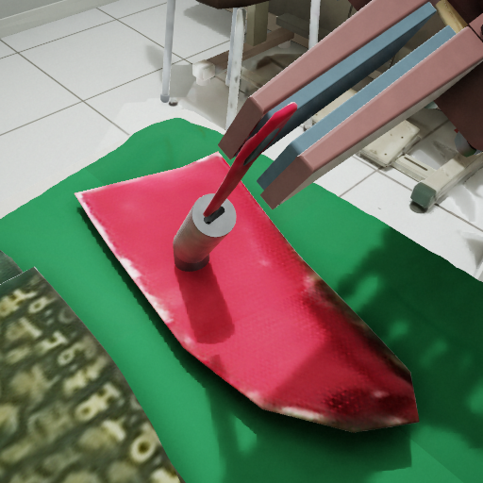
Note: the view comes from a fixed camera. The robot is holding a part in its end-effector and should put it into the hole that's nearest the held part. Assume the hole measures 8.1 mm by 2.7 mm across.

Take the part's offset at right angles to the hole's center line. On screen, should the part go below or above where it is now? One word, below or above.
above

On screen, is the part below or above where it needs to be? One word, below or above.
below

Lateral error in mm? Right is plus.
-3.6 mm

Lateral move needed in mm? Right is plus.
3.6 mm

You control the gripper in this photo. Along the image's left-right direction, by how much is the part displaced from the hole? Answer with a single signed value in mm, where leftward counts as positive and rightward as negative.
+3.6 mm
